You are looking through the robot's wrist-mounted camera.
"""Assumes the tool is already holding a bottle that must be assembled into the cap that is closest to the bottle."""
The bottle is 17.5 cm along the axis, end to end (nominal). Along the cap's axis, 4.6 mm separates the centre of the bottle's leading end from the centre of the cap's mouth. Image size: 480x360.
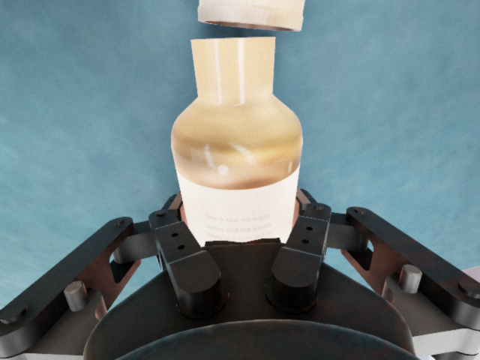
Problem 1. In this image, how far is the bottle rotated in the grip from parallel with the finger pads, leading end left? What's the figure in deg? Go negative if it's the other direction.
0

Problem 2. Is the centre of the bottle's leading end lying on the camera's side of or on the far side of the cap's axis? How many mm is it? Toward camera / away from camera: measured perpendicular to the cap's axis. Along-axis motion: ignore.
Hard to tell from this view: somewhere between 18.0 mm to the camera's side and 12.0 mm to the far side. I'd look again from closer, or from another side.

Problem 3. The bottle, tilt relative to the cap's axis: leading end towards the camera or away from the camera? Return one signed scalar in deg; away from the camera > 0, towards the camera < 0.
-1

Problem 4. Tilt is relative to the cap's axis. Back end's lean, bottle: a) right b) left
a

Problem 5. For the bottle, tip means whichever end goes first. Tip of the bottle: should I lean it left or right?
Right.

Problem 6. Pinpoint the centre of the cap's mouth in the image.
x=249, y=26

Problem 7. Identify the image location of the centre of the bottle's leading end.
x=233, y=38

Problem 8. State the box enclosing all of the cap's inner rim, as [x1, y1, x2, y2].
[203, 20, 294, 30]

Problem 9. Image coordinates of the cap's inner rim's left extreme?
x=203, y=21

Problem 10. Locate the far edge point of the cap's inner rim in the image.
x=248, y=28

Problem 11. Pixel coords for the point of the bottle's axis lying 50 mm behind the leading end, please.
x=237, y=149

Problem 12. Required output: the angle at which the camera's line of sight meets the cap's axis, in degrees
88 deg

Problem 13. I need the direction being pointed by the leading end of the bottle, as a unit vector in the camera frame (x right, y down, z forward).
[-0.03, -0.83, -0.56]

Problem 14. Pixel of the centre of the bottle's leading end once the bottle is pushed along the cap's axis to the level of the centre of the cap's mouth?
x=233, y=24
